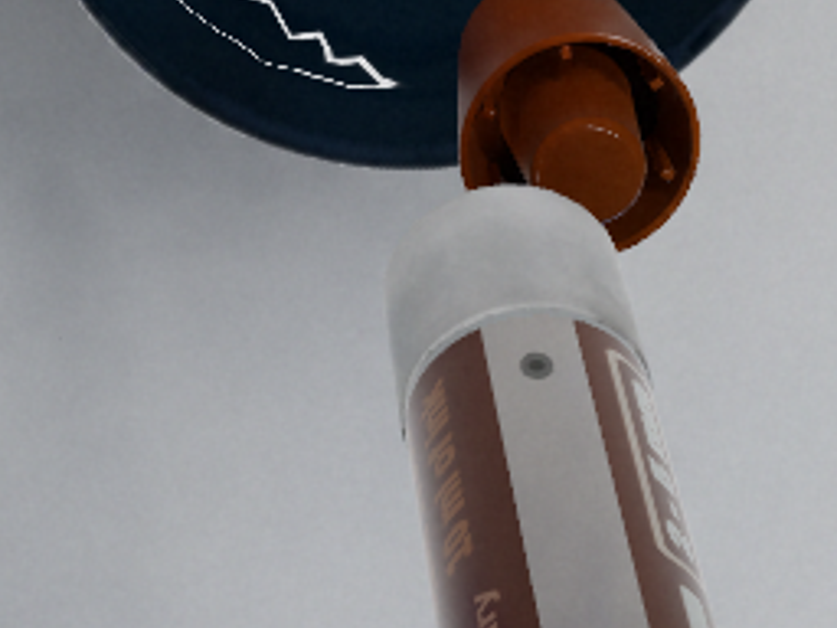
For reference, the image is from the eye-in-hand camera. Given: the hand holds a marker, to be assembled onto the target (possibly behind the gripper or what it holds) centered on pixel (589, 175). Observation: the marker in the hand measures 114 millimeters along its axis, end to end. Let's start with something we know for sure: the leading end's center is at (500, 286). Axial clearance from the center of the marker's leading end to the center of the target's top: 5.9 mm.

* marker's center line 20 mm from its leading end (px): (534, 443)
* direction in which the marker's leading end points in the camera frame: [-0.04, -0.60, 0.80]
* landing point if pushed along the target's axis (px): (492, 255)
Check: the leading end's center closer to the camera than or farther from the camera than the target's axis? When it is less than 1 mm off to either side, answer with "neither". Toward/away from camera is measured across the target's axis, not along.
farther
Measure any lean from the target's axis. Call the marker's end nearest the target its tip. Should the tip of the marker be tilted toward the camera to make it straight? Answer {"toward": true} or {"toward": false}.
{"toward": false}
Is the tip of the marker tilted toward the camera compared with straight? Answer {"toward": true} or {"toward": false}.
{"toward": true}
